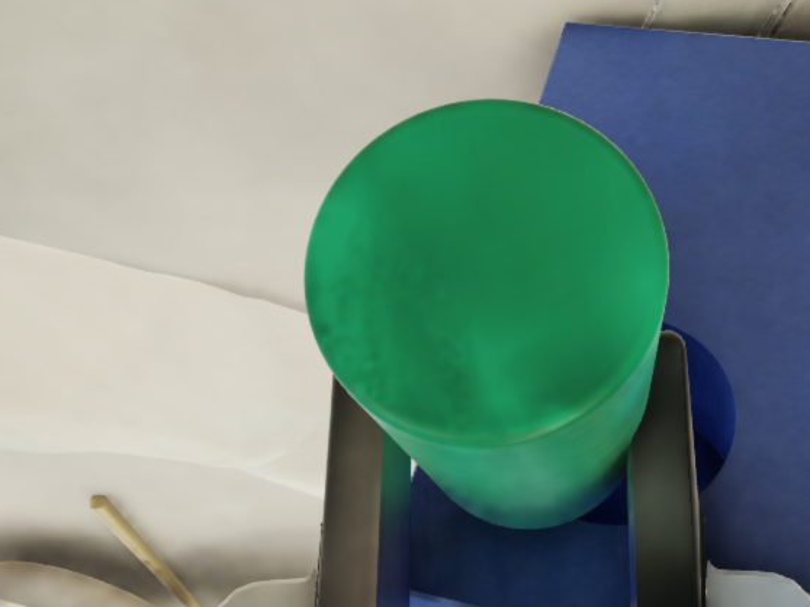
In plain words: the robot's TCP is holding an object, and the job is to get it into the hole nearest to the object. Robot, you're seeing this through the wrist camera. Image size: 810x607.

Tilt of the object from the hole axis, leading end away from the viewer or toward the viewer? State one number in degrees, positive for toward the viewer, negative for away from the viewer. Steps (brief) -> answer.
If it were straight, the object would be seen about 27° from end-on
It's seen about 13° from end-on
Its rear end leans 27 - 13 = 14° toward the viewer, so its leading end points away from the viewer
Final answer: -14
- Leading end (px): (529, 417)
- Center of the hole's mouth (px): (618, 416)
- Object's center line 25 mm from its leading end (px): (514, 370)
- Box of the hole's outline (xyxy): [504, 316, 735, 525]
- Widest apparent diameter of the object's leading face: 224 px
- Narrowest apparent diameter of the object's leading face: 218 px
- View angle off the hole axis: 26°
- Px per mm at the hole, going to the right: 7.4
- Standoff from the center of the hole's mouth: 6.0 mm
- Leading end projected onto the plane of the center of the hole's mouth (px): (536, 436)
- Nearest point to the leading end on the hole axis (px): (614, 396)
